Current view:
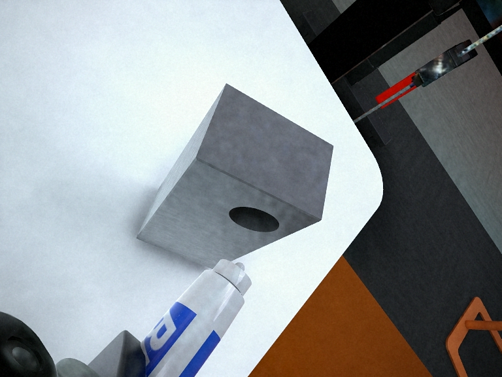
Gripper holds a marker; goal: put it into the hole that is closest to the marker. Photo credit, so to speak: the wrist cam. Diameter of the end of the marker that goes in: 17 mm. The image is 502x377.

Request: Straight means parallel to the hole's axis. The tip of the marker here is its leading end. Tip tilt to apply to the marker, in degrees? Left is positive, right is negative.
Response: +22°

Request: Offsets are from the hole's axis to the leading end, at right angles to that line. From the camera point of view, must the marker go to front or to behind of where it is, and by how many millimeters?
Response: To behind, 4.2 mm

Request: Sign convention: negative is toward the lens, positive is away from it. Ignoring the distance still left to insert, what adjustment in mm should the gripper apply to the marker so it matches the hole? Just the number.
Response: 4.2

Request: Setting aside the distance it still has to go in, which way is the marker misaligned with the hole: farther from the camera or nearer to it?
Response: Nearer

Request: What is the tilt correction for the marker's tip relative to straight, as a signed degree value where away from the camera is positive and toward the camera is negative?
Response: -4°

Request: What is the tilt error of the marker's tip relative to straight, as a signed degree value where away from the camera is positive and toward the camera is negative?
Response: +4°
